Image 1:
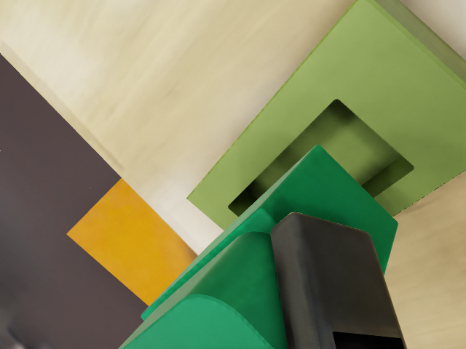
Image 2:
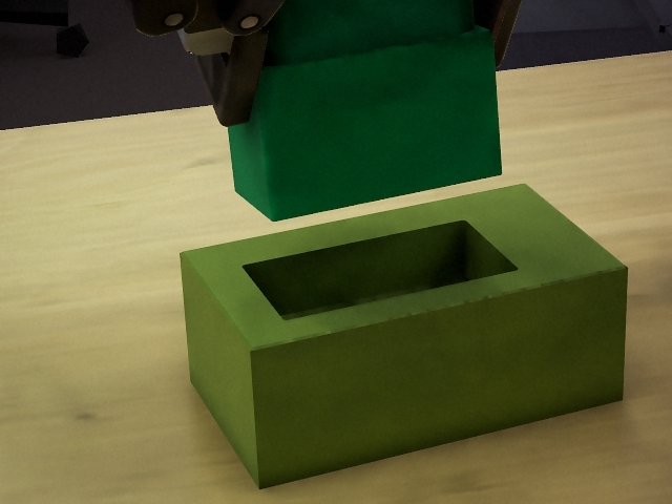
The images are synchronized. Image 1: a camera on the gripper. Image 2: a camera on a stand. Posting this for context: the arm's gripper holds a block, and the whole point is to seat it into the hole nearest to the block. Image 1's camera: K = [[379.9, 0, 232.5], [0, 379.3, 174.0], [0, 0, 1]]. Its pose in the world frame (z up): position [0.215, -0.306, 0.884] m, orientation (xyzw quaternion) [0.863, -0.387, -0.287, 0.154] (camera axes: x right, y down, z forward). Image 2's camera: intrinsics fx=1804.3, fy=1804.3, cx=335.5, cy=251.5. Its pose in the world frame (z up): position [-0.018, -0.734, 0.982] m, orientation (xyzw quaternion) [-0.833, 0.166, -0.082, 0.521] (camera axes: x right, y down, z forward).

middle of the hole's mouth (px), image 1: (308, 190)
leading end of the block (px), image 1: (287, 237)
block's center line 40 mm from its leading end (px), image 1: (225, 325)
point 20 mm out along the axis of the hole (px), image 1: (294, 221)
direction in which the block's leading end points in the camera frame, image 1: [0.48, -0.40, 0.78]
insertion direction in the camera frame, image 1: [0.38, -0.49, 0.79]
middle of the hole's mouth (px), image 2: (379, 267)
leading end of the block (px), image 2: (367, 183)
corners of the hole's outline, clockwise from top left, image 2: (240, 265), (464, 219), (519, 269), (284, 320)
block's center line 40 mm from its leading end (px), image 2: (353, 31)
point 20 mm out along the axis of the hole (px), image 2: (377, 199)
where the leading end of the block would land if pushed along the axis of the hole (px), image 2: (370, 271)
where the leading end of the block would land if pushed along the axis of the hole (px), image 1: (305, 195)
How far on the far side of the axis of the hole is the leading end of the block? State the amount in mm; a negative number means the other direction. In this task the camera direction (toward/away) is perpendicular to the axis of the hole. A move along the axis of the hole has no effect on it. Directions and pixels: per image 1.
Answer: 3
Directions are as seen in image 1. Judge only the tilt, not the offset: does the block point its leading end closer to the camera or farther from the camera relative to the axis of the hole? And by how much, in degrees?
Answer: farther, 3°
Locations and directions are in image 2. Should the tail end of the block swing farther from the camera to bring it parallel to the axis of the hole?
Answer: no
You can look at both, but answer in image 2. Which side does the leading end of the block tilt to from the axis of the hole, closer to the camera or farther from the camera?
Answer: closer
